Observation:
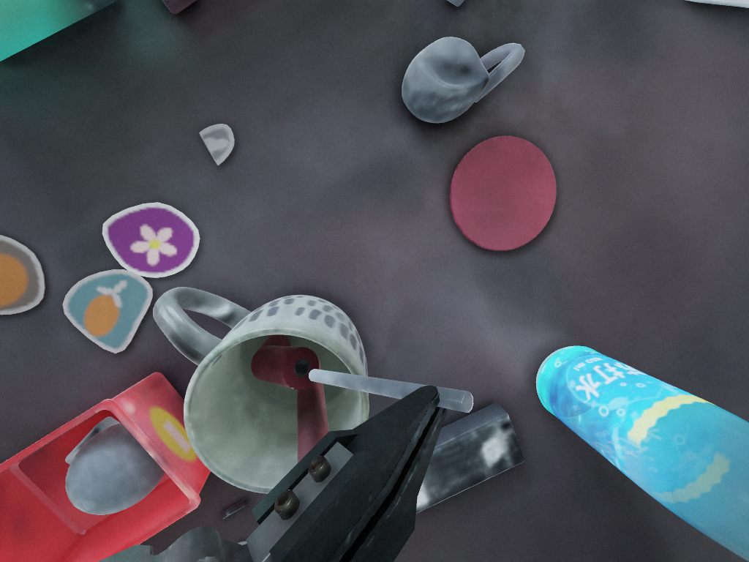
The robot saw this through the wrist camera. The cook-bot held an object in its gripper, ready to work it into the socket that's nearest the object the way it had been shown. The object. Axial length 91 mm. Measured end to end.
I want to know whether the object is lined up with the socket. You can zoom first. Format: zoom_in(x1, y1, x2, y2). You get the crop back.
zoom_in(250, 320, 350, 420)
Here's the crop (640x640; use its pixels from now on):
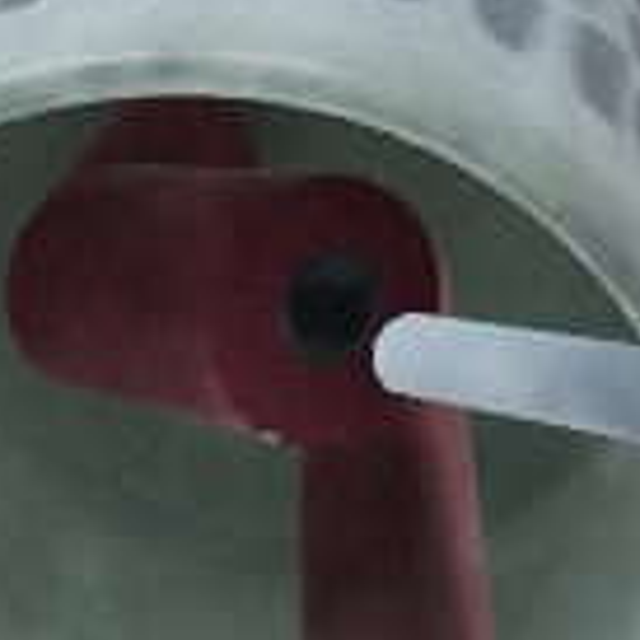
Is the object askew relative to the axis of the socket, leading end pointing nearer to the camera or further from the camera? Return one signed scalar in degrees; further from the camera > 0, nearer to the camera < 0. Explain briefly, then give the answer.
If it were straight, the object would be seen about 34° from end-on
It's seen about 33° from end-on
Its tail end leans 34 - 33 = 1° nearer to the camera, so its leading end points further from the camera
So: 1
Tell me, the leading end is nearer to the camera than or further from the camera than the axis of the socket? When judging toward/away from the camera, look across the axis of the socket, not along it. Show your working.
Leading end at (403, 352), socket at (331, 307)
Gap along the axis ≈ 16.8 mm
Pushed straight in, it lands at (299, 335)
Its miss has a component of 25.5 px nearer to the camera
Scale that way ≈ 9.64 px/mm
Offset = 25.5 / 9.64 = 2.6 mm
So: Nearer
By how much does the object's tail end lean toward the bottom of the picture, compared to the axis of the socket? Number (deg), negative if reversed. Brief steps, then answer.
Leading end at (403, 352)
30 mm back along its center line: (626, 391)
If it were straight, that would be at (633, 389)
The difference has a component of 2.5 px toward the bottom of the picture
At about 14.67 px/mm, that's 2.5 / 14.67 = 0.2 mm
Its tail end leans asin(0.2 / 30) = 0° that way
So: 0
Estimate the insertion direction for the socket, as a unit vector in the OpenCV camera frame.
[-0.70, 0.13, 0.70]
